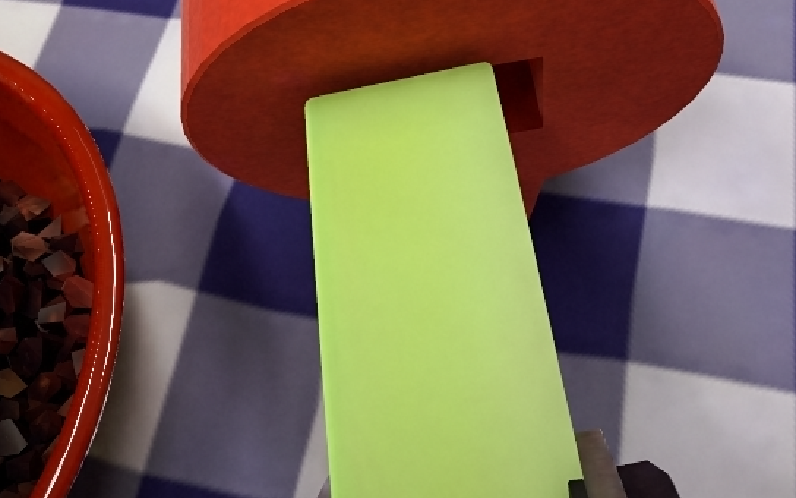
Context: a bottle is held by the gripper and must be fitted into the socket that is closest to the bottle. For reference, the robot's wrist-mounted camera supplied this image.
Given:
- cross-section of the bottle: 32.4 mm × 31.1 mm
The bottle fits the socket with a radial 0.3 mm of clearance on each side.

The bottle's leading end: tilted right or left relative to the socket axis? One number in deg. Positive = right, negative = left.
-1

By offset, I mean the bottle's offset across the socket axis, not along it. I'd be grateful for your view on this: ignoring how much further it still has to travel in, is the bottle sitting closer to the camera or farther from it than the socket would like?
closer

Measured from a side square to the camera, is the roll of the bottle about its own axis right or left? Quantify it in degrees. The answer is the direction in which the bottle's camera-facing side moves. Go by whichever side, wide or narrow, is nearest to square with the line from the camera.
Left, 5 degrees

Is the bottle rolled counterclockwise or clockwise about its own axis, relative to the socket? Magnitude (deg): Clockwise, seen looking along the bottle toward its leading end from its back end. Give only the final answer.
0 degrees

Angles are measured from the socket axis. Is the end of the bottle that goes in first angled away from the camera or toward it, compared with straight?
away
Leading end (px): x=411, y=116
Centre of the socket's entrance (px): x=459, y=110
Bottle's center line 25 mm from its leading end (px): x=431, y=246
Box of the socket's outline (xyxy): [358, 56, 544, 155]
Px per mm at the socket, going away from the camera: 2.2
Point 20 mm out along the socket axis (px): x=475, y=209
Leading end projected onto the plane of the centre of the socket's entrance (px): x=409, y=101
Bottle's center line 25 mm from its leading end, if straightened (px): x=430, y=251
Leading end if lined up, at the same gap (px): x=461, y=124
